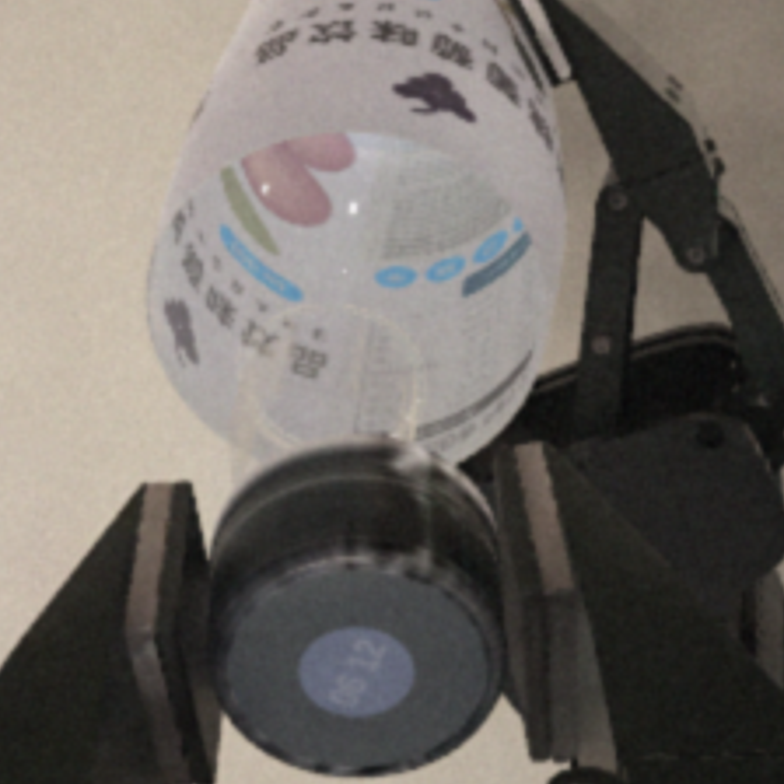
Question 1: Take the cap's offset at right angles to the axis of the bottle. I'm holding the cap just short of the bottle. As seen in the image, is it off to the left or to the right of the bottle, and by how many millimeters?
To the right, 6.3 mm
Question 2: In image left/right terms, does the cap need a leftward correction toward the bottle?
Yes
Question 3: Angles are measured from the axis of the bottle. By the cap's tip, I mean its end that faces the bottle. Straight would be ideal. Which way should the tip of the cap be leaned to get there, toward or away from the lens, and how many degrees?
Toward the lens, 8°
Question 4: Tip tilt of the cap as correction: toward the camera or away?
As correction, the tip should be tilted 8° toward the camera.
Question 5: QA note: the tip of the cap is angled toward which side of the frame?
Left
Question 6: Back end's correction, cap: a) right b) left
b
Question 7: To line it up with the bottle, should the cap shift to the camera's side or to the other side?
the other side
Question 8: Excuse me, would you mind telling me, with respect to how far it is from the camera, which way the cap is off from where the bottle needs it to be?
Too near the camera
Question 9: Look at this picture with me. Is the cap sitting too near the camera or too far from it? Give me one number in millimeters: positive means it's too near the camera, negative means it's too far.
+16.9 mm
